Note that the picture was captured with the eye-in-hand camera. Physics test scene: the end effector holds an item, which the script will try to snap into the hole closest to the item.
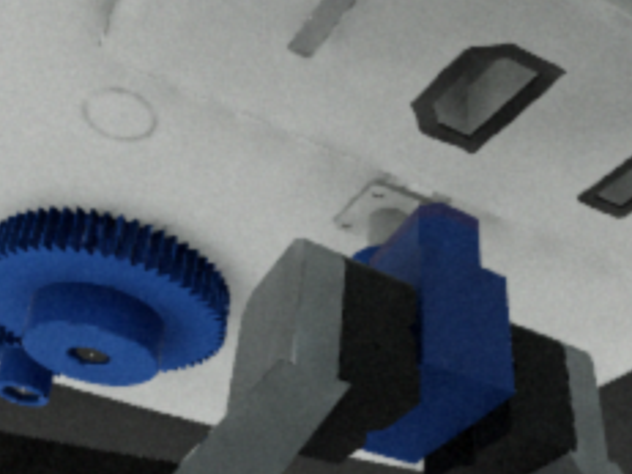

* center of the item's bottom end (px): (418, 243)
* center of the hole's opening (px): (479, 96)
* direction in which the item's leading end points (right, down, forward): [-0.04, -0.71, 0.70]
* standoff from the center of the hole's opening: 27.2 mm
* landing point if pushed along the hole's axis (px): (418, 94)
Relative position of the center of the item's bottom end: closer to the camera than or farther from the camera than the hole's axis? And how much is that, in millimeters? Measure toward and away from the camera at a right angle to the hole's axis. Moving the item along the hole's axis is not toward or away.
0.9 mm closer
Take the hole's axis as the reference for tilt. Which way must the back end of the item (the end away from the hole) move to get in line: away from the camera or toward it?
Away from the camera
